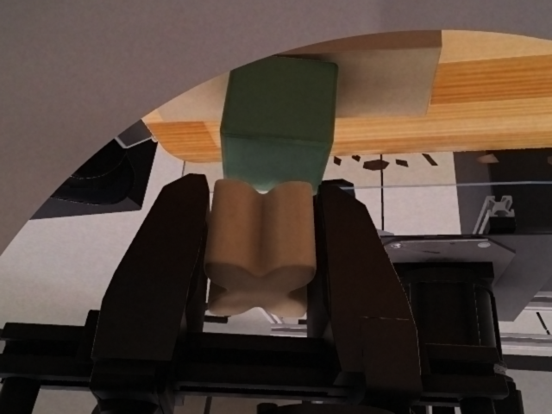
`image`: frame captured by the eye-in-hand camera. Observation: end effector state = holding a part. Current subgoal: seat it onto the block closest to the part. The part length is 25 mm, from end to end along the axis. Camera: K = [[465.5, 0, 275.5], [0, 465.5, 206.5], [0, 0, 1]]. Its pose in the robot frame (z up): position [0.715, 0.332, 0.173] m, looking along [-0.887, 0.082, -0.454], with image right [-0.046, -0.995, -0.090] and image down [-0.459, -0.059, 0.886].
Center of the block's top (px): (272, 169)
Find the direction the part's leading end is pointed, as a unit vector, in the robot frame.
[-0.23, 0.09, -0.97]
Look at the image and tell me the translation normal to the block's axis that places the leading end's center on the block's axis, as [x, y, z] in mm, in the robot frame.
[-0.4, -1.5, 0.0]
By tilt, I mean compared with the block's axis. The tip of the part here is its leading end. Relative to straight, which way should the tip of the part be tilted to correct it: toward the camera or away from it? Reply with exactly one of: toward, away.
toward
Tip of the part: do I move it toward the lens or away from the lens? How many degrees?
Toward the lens, 14°
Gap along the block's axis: 13.2 mm
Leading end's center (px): (262, 210)
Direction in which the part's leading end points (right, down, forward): [0.01, -0.76, 0.65]
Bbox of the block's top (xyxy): [218, 132, 332, 198]
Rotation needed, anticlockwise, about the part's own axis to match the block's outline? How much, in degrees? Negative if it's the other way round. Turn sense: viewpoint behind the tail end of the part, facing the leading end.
-1
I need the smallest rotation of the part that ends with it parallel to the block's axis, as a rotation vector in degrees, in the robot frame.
[-5, -14, 0]
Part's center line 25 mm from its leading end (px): (258, 292)
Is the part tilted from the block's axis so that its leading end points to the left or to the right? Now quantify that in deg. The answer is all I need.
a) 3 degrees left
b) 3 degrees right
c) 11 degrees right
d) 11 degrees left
a
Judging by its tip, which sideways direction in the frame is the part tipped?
Left
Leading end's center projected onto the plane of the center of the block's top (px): (266, 168)
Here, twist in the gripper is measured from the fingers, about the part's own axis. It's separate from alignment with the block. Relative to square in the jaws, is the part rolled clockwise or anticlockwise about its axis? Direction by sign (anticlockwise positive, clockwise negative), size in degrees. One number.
2
